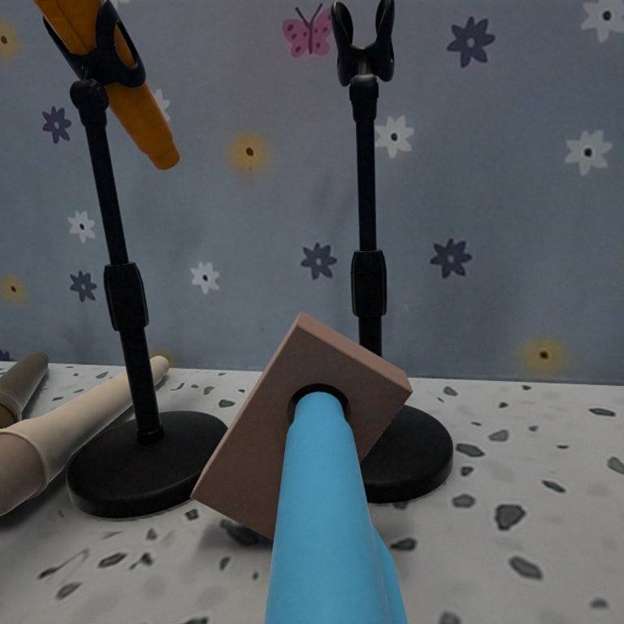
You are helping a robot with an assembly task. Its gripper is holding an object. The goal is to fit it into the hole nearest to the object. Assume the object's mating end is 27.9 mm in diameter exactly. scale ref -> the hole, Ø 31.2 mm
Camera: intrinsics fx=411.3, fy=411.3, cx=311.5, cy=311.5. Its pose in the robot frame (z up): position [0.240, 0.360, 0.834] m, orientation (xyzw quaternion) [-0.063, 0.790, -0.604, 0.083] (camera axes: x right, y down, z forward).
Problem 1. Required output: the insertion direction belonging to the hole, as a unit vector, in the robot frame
[0.15, -0.99, 0.00]
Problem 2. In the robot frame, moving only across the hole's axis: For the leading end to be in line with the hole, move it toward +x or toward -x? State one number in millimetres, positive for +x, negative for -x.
0.0
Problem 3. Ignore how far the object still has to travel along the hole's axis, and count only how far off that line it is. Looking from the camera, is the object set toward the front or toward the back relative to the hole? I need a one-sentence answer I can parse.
It is set toward the front.
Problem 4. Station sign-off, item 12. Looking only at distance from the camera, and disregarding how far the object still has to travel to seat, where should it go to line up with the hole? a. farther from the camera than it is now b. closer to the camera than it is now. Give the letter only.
a
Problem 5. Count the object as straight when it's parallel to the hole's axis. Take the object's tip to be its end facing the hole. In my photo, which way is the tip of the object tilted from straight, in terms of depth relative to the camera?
Toward the camera
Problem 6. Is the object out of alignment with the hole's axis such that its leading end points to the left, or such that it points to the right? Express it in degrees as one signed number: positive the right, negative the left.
-3.6
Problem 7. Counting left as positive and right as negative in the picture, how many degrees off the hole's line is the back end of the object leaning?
-3.6°
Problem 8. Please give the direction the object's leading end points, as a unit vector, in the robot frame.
[0.20, -0.97, 0.09]
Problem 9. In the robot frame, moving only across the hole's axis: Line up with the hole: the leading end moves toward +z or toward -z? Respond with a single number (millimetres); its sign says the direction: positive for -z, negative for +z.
1.7
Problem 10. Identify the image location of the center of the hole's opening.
(319, 412)
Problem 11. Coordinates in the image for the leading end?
(318, 410)
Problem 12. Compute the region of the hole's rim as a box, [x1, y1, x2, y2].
[287, 383, 351, 441]
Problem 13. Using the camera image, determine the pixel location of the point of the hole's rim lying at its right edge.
(351, 415)
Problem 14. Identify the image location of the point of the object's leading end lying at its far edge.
(317, 430)
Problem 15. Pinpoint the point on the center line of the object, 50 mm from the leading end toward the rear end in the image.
(322, 488)
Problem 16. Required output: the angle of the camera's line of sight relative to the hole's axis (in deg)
28.8°
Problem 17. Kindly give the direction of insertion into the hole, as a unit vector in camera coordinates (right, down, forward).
[0.05, -0.26, 0.96]
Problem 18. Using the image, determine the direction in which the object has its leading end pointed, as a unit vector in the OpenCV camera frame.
[-0.01, -0.34, 0.94]
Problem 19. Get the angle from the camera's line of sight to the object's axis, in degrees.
33.6°
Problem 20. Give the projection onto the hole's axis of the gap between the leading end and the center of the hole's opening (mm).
1.2 mm
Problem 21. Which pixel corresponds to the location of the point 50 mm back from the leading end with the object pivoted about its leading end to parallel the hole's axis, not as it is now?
(314, 478)
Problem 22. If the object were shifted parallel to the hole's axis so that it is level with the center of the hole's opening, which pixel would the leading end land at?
(318, 409)
